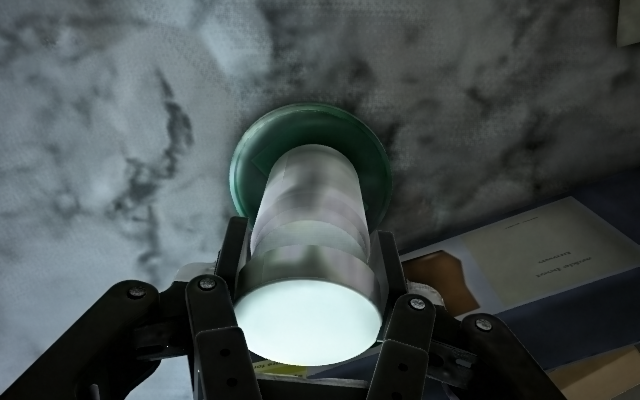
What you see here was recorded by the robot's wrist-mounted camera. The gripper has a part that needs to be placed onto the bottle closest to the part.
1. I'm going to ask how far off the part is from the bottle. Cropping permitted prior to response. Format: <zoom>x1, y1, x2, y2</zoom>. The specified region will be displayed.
<zoom>200, 170, 430, 400</zoom>
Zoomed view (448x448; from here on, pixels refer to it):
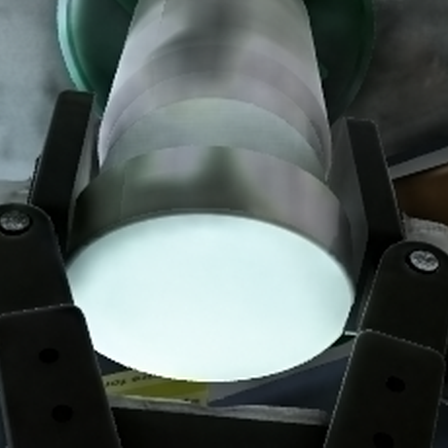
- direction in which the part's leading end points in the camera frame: [0.01, -0.67, 0.74]
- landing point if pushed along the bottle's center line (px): (211, 204)
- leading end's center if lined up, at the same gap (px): (210, 240)
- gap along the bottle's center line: 12.4 mm
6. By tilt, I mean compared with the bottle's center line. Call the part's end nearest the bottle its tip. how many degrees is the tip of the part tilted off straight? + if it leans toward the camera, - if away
+20°
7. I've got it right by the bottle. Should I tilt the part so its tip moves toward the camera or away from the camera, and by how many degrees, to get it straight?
Tip away from the camera, 20°
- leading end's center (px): (209, 241)
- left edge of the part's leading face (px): (66, 235)
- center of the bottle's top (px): (212, 203)
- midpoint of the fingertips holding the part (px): (213, 138)
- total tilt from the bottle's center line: 20°
